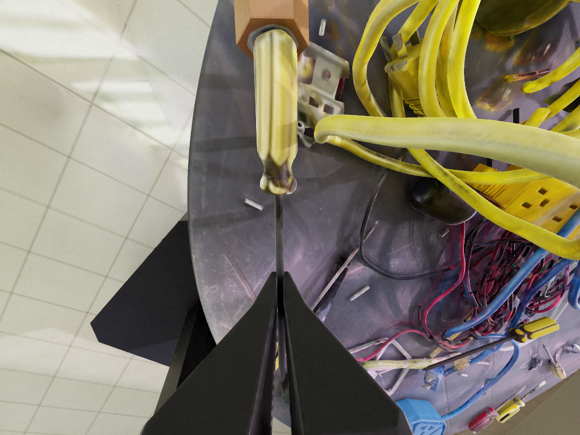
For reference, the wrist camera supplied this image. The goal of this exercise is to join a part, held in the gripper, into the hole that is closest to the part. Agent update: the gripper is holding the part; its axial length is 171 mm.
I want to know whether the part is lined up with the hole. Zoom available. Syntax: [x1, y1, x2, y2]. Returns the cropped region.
[140, 0, 360, 220]
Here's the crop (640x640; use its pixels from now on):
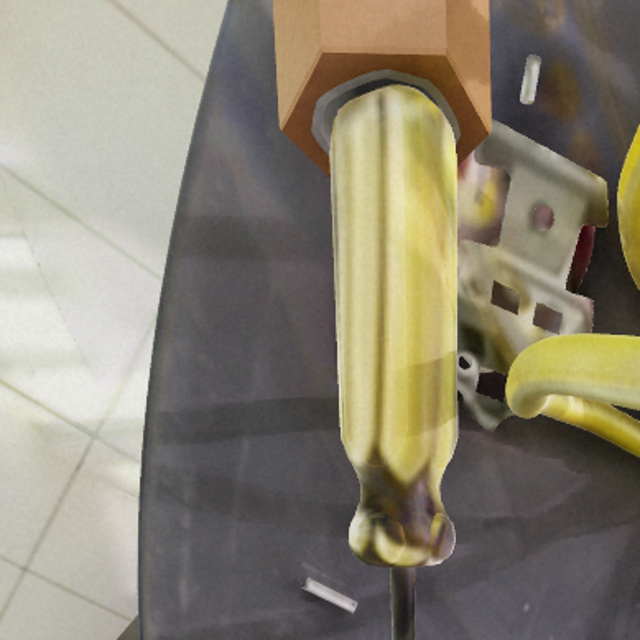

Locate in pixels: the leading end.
[392, 108]

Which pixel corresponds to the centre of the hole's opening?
[386, 133]

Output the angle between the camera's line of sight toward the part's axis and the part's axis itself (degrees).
58

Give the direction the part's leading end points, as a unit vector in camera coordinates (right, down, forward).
[-0.01, -0.98, -0.18]

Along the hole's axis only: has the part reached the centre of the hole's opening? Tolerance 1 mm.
yes

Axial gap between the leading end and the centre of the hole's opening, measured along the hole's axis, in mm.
0.2 mm

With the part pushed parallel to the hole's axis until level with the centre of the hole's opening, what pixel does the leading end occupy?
[392, 107]

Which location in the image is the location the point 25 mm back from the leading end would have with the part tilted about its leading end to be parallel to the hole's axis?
[398, 292]

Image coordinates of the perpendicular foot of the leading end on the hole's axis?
[386, 134]

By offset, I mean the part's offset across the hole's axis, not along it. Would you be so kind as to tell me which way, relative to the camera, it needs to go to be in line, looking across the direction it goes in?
Away from the camera

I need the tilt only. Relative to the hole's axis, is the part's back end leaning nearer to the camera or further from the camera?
further

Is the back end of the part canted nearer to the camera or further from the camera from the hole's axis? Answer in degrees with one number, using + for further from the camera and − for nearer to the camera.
4
